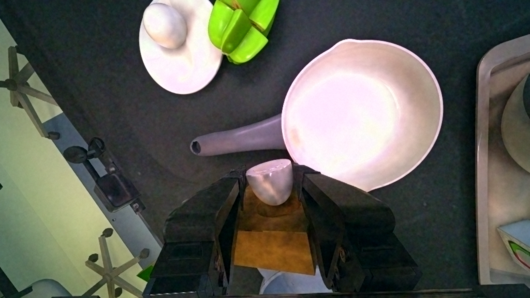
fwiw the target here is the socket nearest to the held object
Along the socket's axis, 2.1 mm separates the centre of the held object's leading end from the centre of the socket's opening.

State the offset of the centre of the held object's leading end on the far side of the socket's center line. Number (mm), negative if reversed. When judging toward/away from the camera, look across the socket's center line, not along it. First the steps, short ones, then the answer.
Leading end at (278, 203), socket at (278, 204)
Gap along the axis ≈ 2.1 mm
Pushed straight in, it lands at (278, 205)
Its miss has a component of 0.9 px closer to the camera
Scale that way ≈ 0.58 px/mm
Offset = 0.9 / 0.58 = 1.6 mm
So: -1.6
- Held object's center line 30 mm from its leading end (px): (267, 167)
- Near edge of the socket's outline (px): (281, 216)
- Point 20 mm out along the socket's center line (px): (273, 181)
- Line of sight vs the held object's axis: 65 degrees
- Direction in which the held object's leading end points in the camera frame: [0.27, 0.95, 0.14]
